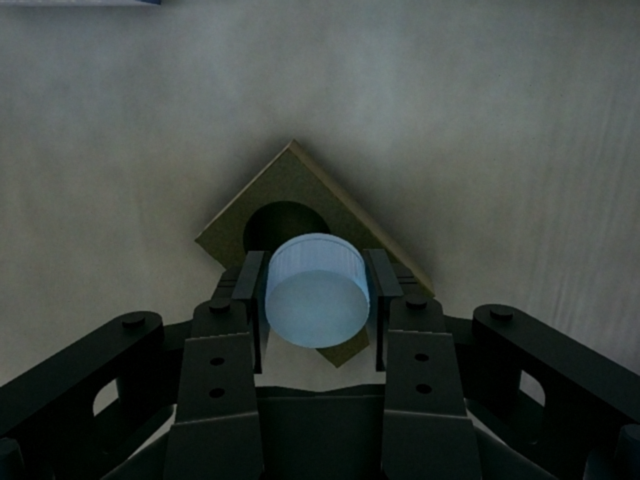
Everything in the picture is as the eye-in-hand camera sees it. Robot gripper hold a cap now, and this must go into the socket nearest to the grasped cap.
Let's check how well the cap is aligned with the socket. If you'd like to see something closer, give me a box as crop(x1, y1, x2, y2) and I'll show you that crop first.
crop(200, 140, 440, 380)
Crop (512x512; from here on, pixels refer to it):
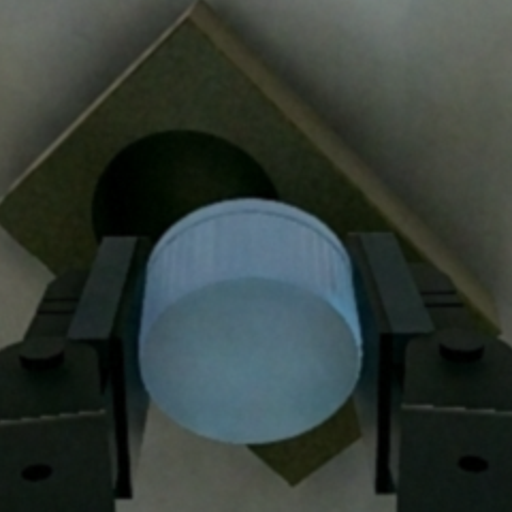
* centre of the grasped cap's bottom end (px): (249, 285)
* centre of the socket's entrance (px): (186, 221)
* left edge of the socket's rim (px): (93, 194)
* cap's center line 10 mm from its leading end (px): (249, 329)
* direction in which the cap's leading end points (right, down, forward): [-0.02, -0.54, 0.84]
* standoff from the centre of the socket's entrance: 23 mm
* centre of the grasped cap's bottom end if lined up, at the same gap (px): (163, 284)
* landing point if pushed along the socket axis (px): (262, 221)
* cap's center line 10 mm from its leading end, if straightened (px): (242, 319)

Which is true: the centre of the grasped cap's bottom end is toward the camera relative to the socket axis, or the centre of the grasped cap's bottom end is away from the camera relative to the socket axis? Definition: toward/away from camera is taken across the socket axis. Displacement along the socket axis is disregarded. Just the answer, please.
toward

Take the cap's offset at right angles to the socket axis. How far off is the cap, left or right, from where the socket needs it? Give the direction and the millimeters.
12 mm right

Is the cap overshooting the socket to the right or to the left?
right

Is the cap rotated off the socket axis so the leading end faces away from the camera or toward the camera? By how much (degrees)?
7 degrees toward

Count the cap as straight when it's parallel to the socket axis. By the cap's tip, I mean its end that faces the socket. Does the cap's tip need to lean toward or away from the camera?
It needs to lean away from the camera.
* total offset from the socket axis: 13 mm
